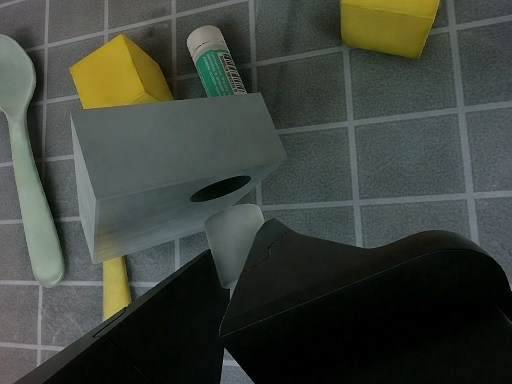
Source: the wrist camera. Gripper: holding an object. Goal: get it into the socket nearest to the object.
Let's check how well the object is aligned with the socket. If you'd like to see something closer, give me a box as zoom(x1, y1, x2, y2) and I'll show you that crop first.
zoom(140, 150, 270, 280)
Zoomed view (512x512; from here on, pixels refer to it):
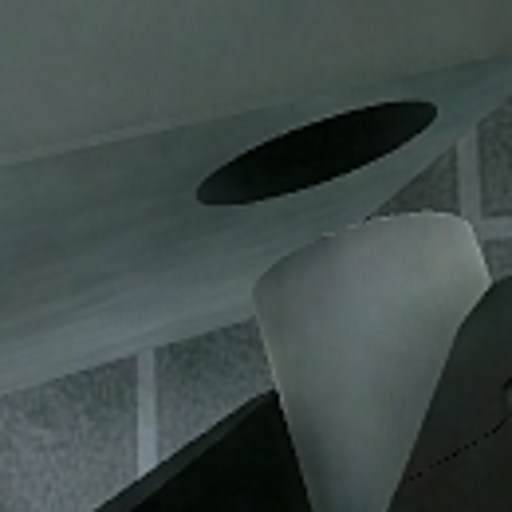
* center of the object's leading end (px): (362, 263)
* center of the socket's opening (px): (318, 155)
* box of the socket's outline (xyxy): [195, 100, 437, 206]
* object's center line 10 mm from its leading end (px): (396, 375)
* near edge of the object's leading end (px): (349, 224)
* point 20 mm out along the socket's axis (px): (403, 387)
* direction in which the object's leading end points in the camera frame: [-0.31, -0.88, 0.37]
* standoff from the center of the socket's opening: 9.0 mm
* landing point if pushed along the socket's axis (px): (325, 165)
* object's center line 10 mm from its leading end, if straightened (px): (403, 376)

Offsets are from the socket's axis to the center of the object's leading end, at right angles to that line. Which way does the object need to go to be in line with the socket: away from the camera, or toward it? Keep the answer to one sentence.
It needs to go toward the camera.

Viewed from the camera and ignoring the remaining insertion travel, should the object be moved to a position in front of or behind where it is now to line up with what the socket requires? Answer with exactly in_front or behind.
in_front

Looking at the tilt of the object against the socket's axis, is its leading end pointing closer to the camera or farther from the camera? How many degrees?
10.5° farther
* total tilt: 10.9°
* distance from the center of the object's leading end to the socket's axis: 4.5 mm
